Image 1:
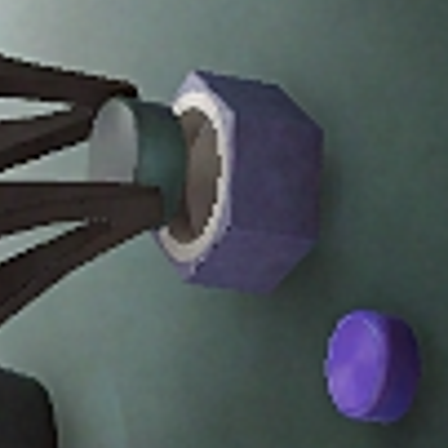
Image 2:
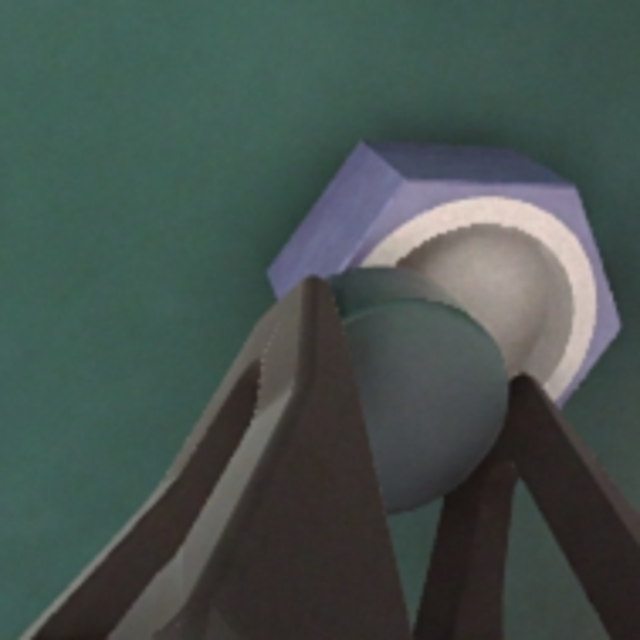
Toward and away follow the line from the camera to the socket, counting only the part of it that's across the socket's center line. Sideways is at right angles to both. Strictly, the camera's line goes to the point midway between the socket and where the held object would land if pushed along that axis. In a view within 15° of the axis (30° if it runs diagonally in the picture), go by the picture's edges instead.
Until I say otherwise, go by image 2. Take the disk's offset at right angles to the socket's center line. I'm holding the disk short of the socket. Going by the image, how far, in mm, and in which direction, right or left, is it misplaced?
18.0 mm, left
